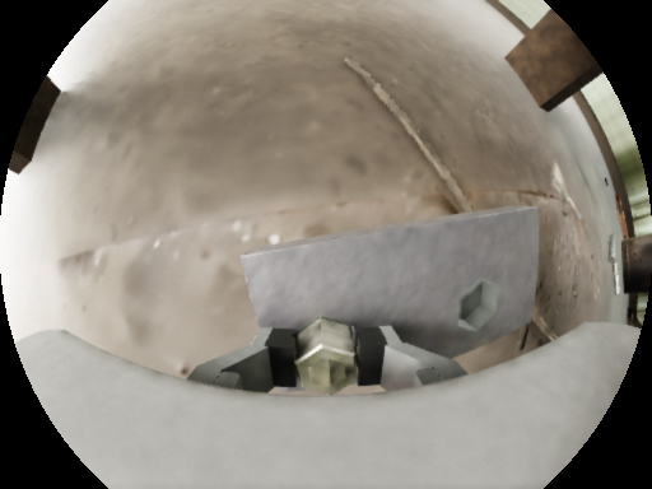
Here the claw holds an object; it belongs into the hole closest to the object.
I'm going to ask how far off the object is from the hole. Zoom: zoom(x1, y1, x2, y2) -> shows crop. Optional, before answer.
zoom(250, 260, 390, 400)
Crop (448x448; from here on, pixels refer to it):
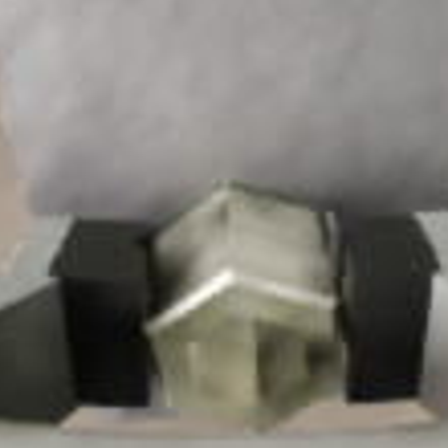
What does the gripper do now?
Shift the object 1.9 mm further from the camera. Then slide it straight in.
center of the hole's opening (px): (246, 271)
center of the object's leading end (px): (243, 262)
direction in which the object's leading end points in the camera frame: [-0.02, -0.11, 0.99]
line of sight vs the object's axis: 31°
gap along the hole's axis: 0.6 mm
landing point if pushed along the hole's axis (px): (243, 259)
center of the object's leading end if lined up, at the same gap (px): (246, 273)
